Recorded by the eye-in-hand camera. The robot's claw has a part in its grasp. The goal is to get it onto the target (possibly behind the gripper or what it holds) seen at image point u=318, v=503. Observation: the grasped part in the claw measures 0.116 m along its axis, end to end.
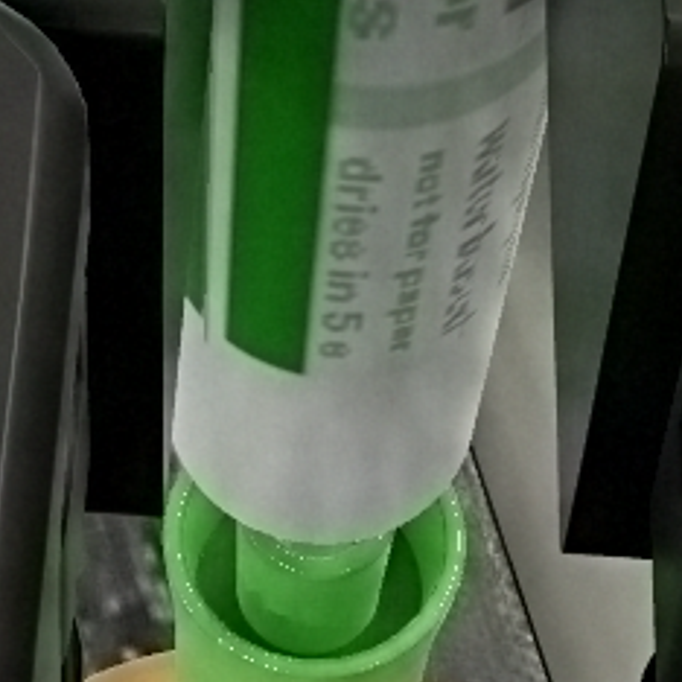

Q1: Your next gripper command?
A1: Swing the part's back end 3° nearer to the camera, pivoting on its bottom. Then push it straight on.
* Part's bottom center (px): [319, 410]
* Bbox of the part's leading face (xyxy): [166, 279, 471, 549]
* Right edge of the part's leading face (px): [472, 427]
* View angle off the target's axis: 24°
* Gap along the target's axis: 0.0131 m
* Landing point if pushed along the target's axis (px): [309, 504]
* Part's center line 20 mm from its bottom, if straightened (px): [338, 233]
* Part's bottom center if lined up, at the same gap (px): [328, 409]
